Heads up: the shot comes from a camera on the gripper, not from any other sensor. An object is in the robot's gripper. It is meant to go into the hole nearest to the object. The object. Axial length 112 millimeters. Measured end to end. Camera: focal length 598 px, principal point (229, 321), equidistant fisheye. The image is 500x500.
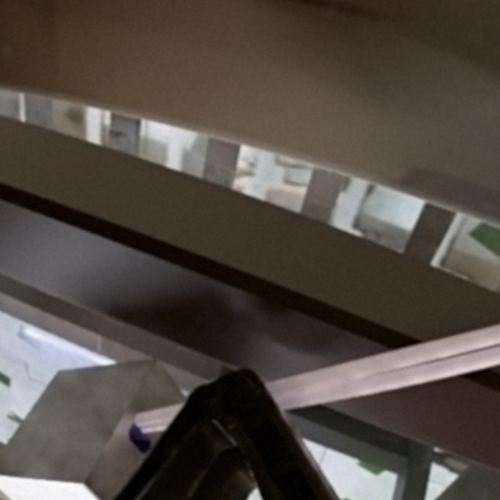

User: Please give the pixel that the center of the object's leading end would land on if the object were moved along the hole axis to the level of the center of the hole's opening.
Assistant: (139, 423)
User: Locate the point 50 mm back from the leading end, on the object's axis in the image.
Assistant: (363, 377)
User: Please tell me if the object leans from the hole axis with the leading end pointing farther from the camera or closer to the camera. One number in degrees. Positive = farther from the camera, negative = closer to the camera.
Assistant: -2.9
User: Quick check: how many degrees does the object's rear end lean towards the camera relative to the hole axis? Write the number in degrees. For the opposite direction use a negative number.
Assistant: -2.9
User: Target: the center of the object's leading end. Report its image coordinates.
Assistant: (142, 423)
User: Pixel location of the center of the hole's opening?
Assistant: (140, 439)
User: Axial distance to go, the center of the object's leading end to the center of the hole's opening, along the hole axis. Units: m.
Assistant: 0.0008 m
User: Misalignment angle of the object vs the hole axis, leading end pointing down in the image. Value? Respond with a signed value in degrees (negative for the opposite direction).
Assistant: +7.0
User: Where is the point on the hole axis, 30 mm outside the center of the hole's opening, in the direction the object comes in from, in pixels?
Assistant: (258, 437)
